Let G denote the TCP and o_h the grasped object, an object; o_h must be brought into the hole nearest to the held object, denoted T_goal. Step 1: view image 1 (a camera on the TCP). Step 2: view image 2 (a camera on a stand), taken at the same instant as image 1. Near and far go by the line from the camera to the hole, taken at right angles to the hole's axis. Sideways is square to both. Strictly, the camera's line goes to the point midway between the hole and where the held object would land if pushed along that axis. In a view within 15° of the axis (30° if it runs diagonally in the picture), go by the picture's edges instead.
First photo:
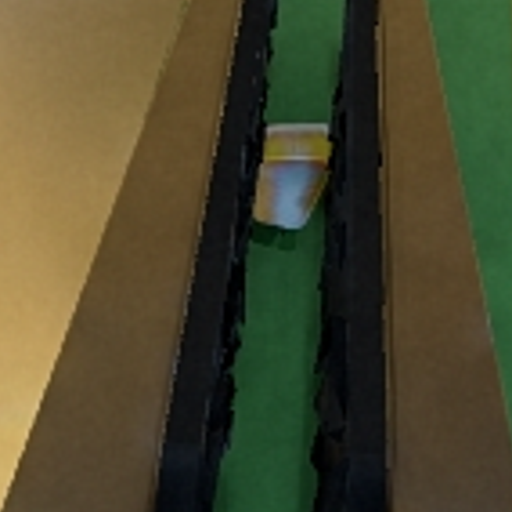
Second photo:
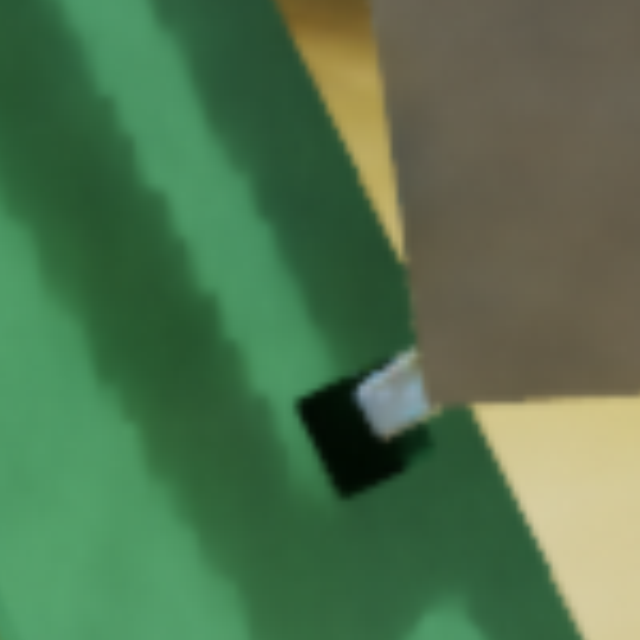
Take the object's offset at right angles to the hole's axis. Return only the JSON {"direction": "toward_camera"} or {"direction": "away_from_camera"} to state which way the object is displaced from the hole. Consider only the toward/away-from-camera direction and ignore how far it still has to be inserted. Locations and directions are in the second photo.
{"direction": "toward_camera"}
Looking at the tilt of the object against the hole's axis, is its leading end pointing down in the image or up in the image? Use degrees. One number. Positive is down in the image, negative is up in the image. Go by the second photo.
5
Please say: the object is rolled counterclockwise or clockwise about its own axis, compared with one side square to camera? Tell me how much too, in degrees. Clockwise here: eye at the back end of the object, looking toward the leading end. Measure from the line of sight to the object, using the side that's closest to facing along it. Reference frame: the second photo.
0°
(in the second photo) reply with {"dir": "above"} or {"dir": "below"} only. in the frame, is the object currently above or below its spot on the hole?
{"dir": "above"}
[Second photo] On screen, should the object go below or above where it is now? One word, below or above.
below
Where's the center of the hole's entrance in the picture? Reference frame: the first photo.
[258, 217]
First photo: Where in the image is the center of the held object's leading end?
[278, 215]
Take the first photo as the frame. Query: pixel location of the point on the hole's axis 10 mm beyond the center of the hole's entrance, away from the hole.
[288, 164]
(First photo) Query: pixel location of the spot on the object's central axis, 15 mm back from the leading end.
[302, 138]
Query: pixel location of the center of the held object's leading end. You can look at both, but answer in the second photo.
[378, 407]
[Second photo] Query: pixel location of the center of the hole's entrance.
[366, 427]
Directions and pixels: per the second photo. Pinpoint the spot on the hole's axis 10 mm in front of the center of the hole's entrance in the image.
[525, 351]
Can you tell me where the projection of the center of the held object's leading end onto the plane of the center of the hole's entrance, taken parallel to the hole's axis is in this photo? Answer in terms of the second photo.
[341, 424]
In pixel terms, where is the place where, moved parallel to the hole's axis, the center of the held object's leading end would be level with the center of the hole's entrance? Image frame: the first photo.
[271, 227]
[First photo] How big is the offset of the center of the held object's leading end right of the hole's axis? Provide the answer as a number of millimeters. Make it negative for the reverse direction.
2
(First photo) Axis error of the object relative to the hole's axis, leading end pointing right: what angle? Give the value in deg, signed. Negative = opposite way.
6
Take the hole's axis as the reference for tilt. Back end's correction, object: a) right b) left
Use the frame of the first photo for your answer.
a
